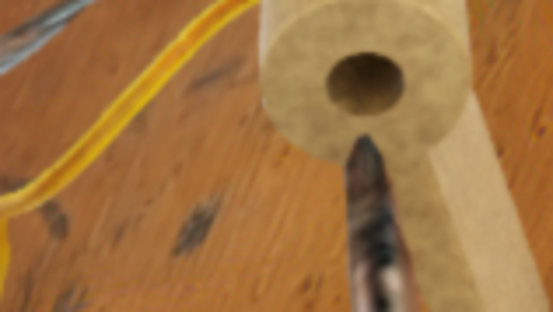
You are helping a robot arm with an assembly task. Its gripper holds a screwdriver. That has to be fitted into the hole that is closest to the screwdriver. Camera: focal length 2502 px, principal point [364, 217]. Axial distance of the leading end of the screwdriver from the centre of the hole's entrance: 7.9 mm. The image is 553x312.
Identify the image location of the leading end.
[364, 138]
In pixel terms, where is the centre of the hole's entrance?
[365, 84]
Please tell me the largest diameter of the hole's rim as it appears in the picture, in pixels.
79
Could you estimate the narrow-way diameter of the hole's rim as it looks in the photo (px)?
64
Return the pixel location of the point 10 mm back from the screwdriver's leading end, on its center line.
[373, 212]
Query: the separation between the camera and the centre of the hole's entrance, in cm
22.2 cm
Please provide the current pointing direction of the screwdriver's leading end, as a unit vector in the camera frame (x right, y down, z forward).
[-0.08, -0.64, 0.76]
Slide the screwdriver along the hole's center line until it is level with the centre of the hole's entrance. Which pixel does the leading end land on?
[362, 84]
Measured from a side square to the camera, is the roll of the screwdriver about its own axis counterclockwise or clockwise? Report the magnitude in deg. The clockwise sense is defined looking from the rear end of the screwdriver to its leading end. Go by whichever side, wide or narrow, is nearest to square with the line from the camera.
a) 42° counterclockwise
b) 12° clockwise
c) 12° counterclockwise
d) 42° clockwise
c
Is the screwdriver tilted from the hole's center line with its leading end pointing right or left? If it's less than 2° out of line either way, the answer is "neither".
Left
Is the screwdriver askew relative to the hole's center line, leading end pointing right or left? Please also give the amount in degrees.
4° left
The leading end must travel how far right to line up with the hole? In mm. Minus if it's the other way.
0.3
